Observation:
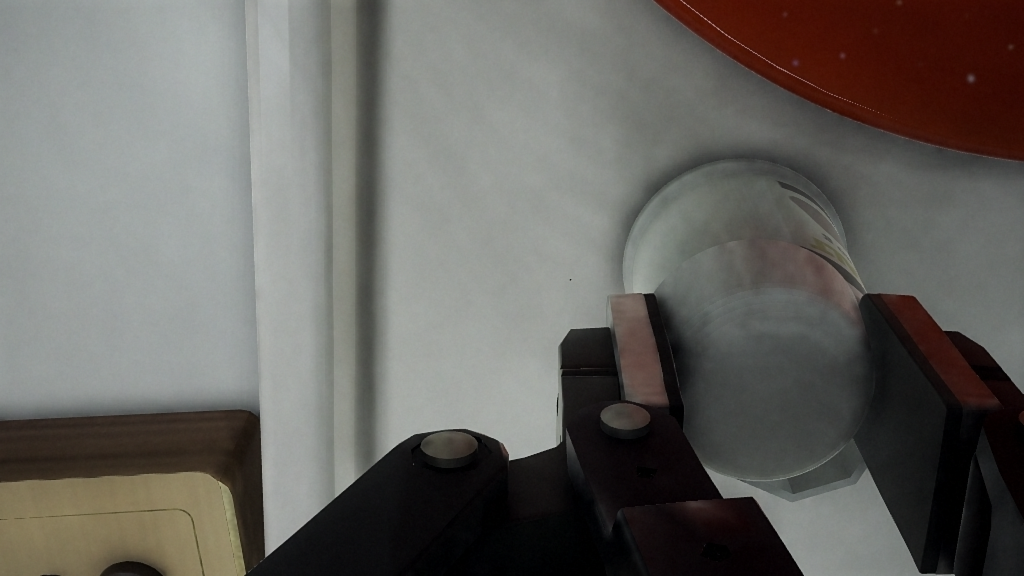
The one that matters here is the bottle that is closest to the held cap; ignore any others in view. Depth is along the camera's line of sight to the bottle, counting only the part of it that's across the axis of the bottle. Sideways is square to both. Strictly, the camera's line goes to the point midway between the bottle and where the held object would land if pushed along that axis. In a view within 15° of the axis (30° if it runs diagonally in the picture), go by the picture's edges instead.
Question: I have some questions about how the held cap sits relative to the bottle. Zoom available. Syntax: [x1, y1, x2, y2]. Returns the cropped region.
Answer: [420, 40, 950, 570]
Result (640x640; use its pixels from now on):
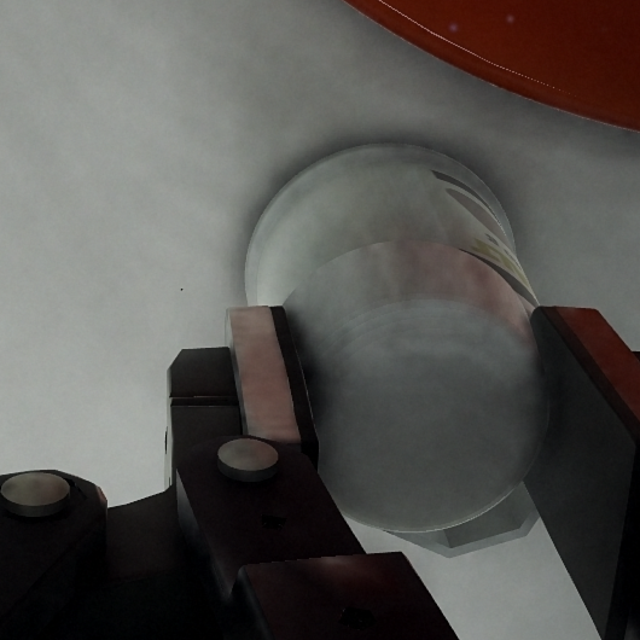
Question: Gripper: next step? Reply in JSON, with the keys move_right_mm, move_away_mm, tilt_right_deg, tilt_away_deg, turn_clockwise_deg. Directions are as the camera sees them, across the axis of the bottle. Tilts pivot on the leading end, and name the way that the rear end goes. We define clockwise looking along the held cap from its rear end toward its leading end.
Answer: {"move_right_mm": 2.7, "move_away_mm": 18.8, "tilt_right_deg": 0, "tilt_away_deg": 0, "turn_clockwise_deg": 0}
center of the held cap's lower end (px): (397, 368)
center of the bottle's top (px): (463, 468)
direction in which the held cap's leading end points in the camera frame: [0.01, -0.38, 0.92]
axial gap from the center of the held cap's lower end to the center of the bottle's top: 4.5 mm
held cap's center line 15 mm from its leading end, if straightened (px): (421, 428)
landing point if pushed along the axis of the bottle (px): (390, 352)
